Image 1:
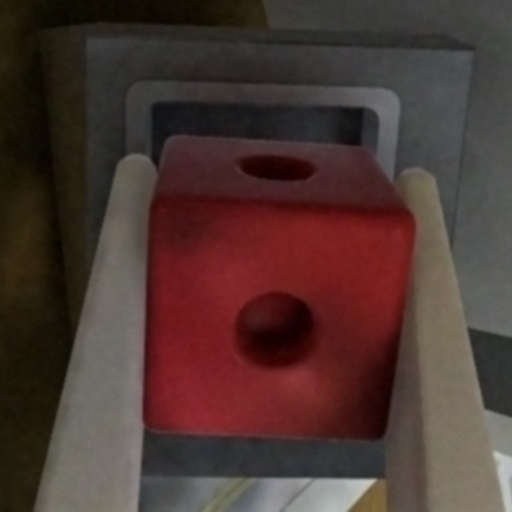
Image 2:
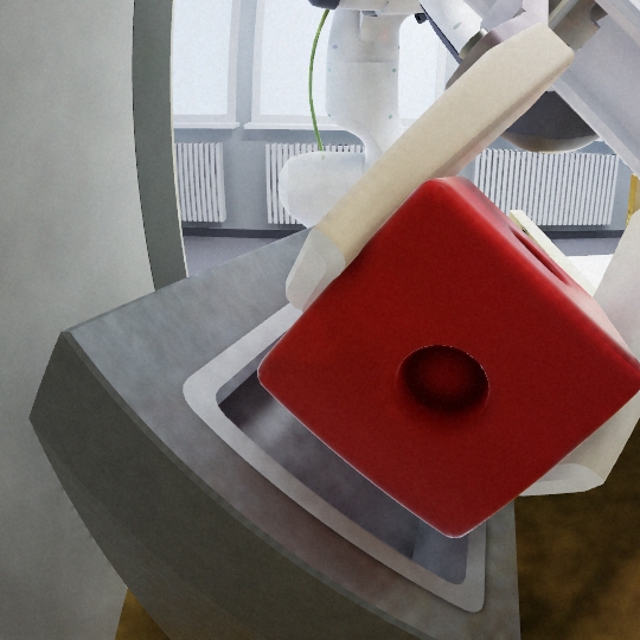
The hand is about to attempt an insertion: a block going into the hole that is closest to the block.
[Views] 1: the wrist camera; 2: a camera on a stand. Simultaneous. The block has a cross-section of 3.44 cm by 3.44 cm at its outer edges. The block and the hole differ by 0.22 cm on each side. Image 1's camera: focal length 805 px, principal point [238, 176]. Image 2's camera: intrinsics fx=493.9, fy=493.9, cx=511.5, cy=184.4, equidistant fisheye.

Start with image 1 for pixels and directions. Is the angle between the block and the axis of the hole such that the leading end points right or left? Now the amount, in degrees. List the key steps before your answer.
Leading end at [261, 234]
30 mm back along its center line: [272, 316]
If it were straight, that would be at [274, 312]
The difference has a component of 2.2 px left
At about 7.38 px/mm, that's 2.2 / 7.38 = 0.3 mm
Its back end leans asin(0.3 / 30) = 1° that way, so its leading end points right
=> Right, 1 degree
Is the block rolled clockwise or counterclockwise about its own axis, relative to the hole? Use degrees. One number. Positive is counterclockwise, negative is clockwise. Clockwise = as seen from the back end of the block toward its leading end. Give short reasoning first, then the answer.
Across its leading end, its midline runs from [161, 228] to [359, 239]
Matched to the hole, that would run from [161, 231] to [359, 237]
So it's rolled about 2° clockwise
=> -2
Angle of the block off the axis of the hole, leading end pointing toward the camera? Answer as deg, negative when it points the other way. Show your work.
Leading end at [261, 234]
30 mm back along its center line: [272, 316]
If it were straight, that would be at [274, 312]
The difference has a component of 3.6 px away from the camera
At about 6.71 px/mm, that's 3.6 / 6.71 = 0.5 mm
Its back end leans asin(0.5 / 30) = 1° that way, so its leading end points toward the camera
=> +1
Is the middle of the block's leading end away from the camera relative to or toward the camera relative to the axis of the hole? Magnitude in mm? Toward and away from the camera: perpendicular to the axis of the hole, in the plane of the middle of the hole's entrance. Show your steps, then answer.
Image 1: leading end at [261, 234], hole at [258, 215]
Image 2: leading end at [380, 412], hole at [373, 428]
Let g be the gap along the axis, d the offset away from image 1's camera, and s the offset to the right in image 1
s ≈ -0.2 mm
In image 1 it looks 3.3 mm out along the axis: 0.33 g + 0.94 d = 3.3
In image 2 it looks 2.5 mm out along the axis: 0.84 g + 0.5 d - 0.23 s = 2.5
Solving: g = 1.1 mm, d = 3.1 mm
=> Away, 3.1 mm
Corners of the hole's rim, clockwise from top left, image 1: [145, 99], [381, 107], [361, 320], [144, 315]
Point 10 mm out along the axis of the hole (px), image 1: [262, 235]
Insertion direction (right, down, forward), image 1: [-0.03, -0.28, 0.96]
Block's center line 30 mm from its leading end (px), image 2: [517, 278]
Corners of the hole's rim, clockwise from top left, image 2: [207, 398], [319, 302], [476, 437], [464, 591]
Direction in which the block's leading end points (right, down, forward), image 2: [-0.69, 0.72, 0.01]
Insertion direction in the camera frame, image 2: [-0.69, 0.72, 0.03]
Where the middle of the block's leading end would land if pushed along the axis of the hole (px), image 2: [376, 416]
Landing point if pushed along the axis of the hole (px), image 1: [260, 232]
